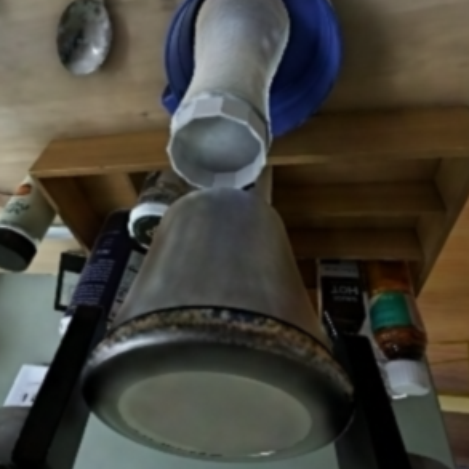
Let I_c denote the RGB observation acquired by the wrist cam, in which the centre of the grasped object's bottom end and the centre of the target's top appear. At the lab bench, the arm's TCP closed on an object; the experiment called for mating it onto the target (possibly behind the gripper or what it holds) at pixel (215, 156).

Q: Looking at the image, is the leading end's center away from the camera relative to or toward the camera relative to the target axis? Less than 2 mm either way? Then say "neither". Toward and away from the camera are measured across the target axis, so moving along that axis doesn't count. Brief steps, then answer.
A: Leading end at (220, 239), target at (215, 156)
Gap along the axis ≈ 39.7 mm
Pushed straight on, it lands at (231, 171)
Its miss has a component of 11.9 px away from the camera
Scale that way ≈ 1.73 px/mm
Offset = 11.9 / 1.73 = 6.9 mm
So: away
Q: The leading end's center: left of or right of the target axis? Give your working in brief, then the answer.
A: Leading end at (220, 239), target at (215, 156)
Gap along the axis ≈ 39.7 mm
Pushed straight on, it lands at (231, 171)
Its miss has a component of 18.1 px right
Scale that way ≈ 2.24 px/mm
Offset = 18.1 / 2.24 = 8.1 mm
So: right
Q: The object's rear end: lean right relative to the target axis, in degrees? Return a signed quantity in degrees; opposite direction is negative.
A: 4
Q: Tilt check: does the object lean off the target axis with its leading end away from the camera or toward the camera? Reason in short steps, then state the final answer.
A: If it were straight, the object would be seen about 52° from end-on
It's seen about 42° from end-on
Its rear end leans 52 - 42 = 10° toward the camera, so its leading end points away from the camera
So: away
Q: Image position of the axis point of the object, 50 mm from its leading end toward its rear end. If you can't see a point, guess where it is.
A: (214, 366)
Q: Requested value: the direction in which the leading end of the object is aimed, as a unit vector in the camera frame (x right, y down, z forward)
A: [0.10, -0.61, 0.79]
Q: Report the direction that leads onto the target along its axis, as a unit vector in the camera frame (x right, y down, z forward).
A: [0.18, -0.74, 0.65]
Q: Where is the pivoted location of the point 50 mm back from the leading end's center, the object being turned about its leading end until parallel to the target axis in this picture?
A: (199, 378)
